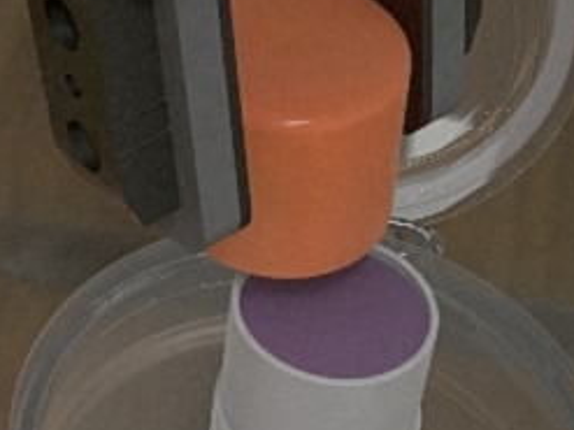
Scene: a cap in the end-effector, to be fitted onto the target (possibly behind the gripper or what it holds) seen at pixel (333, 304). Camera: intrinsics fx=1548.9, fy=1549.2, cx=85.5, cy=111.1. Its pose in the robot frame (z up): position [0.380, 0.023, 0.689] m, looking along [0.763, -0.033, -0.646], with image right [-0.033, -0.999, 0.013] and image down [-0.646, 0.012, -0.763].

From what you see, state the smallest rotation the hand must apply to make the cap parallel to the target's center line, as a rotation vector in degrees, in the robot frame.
[3, 3, 0]

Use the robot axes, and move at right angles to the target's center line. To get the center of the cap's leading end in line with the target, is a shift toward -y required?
yes

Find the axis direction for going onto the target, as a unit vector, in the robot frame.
[0.00, 0.00, -1.00]

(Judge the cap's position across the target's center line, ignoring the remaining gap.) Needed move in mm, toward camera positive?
11 mm

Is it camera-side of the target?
No.

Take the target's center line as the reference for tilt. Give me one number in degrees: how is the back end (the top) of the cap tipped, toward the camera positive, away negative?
+3.3°

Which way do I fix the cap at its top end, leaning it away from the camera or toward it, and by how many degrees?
Away from the camera, 3.3°

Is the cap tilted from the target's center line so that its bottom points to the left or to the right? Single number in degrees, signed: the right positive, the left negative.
2.0

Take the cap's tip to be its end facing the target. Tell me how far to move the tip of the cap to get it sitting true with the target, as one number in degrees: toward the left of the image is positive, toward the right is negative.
2.0°

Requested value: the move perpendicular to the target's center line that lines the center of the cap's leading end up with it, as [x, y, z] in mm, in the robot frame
[-12.4, -5.4, 0.0]
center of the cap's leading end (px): (281, 195)
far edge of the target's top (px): (342, 232)
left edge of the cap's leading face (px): (173, 182)
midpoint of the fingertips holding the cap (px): (277, 104)
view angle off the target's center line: 43.6 degrees
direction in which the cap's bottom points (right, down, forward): [0.03, 0.73, 0.68]

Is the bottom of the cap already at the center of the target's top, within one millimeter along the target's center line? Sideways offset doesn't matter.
no
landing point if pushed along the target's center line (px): (276, 232)
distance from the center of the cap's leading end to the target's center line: 14 mm
